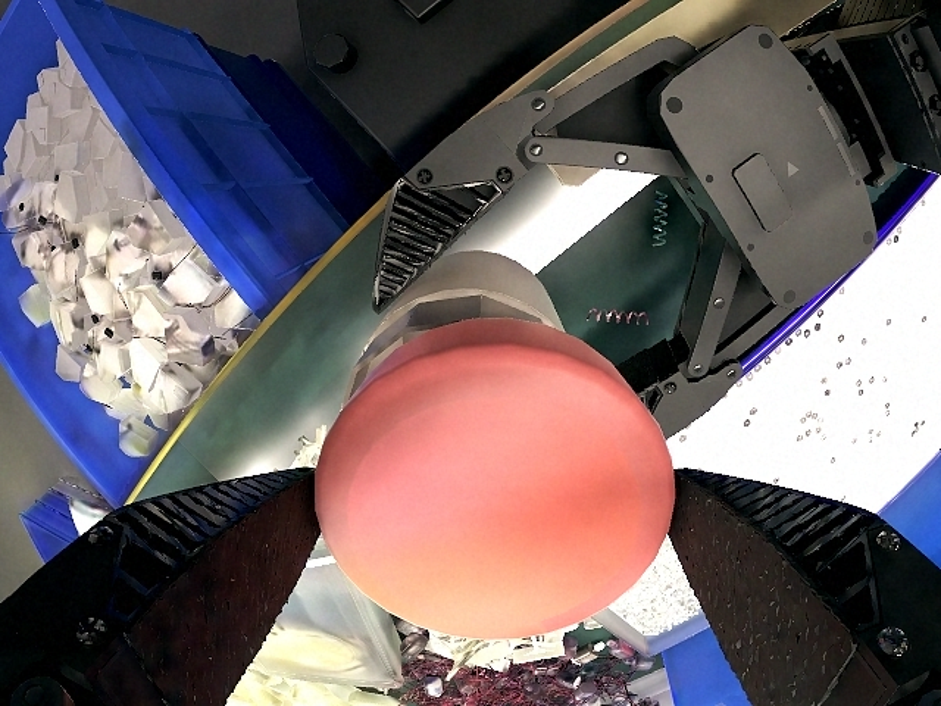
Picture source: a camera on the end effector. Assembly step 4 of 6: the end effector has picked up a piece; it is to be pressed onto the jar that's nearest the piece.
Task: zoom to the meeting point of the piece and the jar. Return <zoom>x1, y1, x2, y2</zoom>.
<zoom>240, 146, 800, 706</zoom>
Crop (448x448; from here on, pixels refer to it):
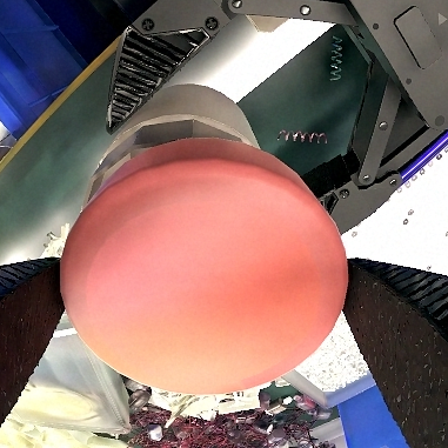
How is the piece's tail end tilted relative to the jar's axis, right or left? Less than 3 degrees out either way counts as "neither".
neither
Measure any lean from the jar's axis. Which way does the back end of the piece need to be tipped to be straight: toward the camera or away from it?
The back end needs to be tipped away from the camera.
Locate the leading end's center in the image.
(204, 257)
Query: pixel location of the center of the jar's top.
(178, 238)
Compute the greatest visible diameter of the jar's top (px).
203
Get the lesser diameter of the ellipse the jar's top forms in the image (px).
171
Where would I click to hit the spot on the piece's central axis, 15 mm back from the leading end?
(203, 284)
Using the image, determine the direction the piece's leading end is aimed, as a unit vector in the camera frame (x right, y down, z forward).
[0.05, -0.28, 0.96]
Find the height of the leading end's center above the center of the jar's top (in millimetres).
11
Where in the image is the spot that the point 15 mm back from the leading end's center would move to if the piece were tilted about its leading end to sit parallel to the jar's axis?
(203, 287)
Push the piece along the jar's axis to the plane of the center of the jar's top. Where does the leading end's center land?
(204, 239)
